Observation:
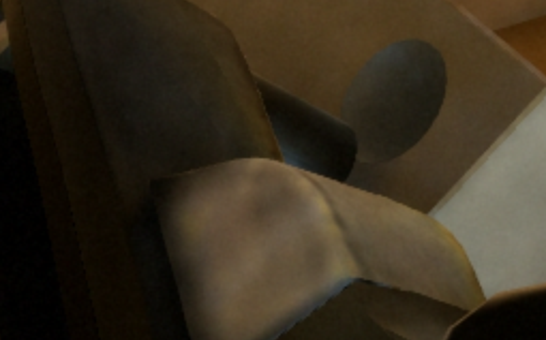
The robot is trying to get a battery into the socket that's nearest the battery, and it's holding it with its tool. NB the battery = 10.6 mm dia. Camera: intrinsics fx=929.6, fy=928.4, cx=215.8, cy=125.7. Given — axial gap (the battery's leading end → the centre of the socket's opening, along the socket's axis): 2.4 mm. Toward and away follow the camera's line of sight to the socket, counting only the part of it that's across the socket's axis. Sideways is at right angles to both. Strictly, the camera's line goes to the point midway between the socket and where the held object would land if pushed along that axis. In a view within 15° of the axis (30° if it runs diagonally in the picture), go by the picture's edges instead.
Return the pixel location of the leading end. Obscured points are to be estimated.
x=323, y=162
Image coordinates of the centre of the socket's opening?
x=390, y=100
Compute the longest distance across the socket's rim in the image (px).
138
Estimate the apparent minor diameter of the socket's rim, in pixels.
91
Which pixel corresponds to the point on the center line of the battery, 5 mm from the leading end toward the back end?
x=294, y=148
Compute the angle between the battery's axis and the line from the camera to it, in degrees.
45
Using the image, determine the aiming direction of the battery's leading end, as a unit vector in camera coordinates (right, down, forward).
[0.71, 0.34, 0.62]
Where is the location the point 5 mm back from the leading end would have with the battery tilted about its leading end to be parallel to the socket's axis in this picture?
x=293, y=146
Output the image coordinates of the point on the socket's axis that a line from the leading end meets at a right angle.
x=377, y=91
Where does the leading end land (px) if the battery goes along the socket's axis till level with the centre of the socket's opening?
x=337, y=170
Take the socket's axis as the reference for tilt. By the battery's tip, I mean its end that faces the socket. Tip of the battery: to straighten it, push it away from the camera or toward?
Toward
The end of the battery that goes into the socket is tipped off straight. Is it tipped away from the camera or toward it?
away
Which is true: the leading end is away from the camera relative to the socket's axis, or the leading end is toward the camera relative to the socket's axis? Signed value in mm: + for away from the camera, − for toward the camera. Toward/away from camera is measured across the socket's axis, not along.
1
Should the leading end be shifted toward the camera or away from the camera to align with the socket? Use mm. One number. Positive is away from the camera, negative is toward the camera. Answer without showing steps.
-1
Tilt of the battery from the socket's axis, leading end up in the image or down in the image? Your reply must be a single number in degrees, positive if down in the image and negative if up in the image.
-1
